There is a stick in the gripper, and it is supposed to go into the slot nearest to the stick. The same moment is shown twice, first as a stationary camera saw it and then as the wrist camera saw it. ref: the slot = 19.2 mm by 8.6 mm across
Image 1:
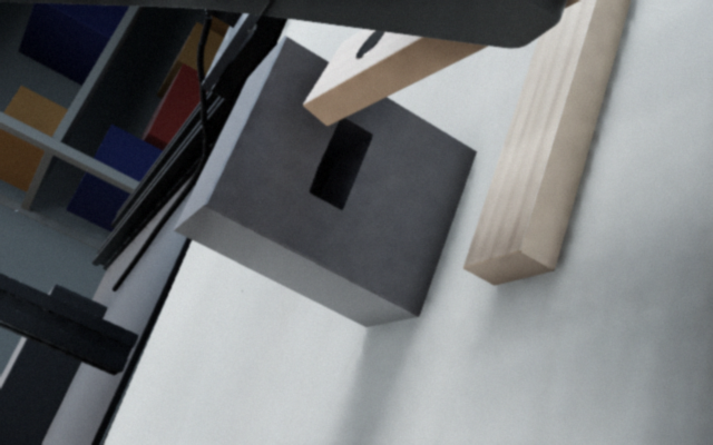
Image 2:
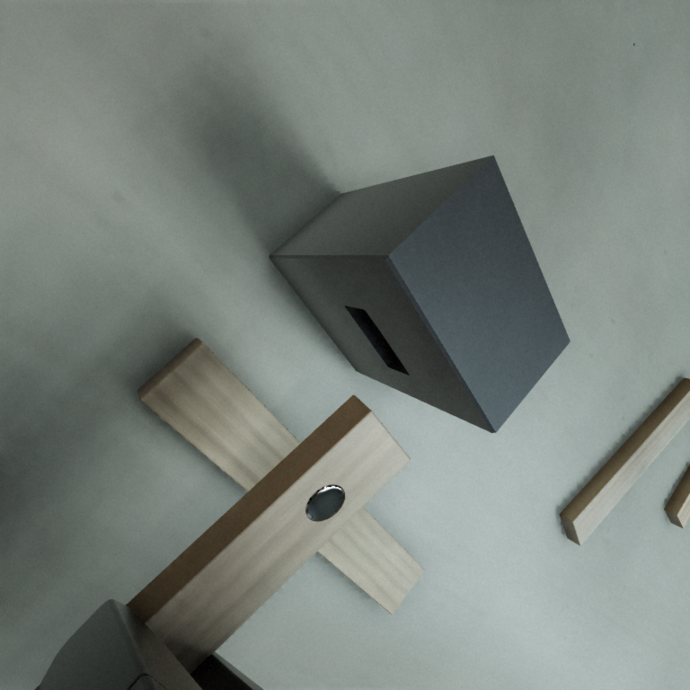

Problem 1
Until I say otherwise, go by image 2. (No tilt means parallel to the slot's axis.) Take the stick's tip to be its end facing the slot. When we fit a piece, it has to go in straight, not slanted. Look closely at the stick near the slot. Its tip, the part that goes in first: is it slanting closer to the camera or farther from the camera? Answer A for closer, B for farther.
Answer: A
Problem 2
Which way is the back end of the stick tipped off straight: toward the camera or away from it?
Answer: The back end is tipped away from the camera.
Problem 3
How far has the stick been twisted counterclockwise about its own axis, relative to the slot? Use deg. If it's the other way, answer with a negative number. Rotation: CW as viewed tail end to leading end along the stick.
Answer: -8
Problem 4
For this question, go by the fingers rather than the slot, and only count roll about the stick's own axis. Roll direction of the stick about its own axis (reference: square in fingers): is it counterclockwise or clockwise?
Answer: clockwise
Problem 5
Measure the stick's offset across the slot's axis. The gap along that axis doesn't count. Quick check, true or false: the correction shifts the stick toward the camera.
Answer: False
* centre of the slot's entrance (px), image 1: [341, 162]
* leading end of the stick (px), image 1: [334, 83]
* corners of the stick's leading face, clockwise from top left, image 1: [342, 41], [365, 63], [326, 127], [301, 105]
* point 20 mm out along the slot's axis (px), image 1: [384, 134]
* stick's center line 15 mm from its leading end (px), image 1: [376, 59]
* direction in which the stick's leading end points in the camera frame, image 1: [-0.53, 0.15, 0.83]
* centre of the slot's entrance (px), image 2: [377, 341]
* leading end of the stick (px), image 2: [383, 427]
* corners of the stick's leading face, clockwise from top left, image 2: [353, 392], [372, 409], [412, 460], [393, 442]
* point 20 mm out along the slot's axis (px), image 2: [312, 408]
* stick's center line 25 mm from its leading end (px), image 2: [285, 520]
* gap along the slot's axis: 13.5 mm
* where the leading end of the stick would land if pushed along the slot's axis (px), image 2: [428, 378]
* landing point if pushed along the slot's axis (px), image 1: [309, 106]
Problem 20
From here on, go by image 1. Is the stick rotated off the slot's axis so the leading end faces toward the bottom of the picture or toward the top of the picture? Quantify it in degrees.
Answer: up, 2 degrees
